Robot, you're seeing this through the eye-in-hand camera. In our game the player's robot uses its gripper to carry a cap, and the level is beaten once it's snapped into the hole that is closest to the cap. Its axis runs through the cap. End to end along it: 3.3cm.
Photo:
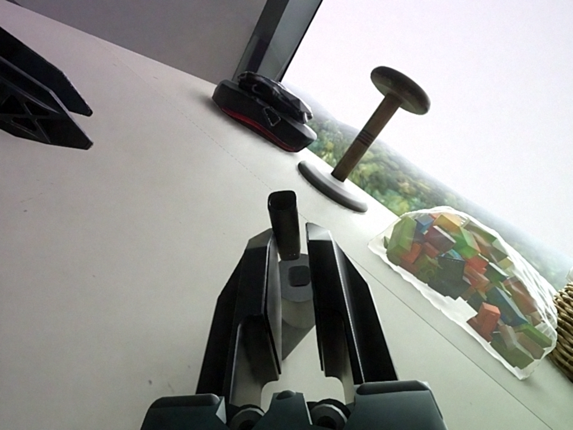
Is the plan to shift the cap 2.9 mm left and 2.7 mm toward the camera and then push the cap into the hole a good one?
No. That move goes the wrong way. Shift the cap 2.9 mm right and 2.7 mm toward the camera. Then push it straight in.
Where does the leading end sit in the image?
(290, 251)
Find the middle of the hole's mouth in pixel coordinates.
(298, 275)
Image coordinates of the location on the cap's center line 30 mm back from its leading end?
(283, 206)
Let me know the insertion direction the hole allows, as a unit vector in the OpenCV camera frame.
[0.08, 0.66, 0.74]
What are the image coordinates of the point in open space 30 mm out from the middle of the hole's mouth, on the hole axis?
(295, 238)
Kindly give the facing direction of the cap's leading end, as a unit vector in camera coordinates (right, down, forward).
[0.09, 0.65, 0.75]
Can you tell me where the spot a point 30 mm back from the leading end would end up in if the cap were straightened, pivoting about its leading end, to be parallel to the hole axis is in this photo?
(284, 205)
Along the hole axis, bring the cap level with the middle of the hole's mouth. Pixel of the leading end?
(292, 271)
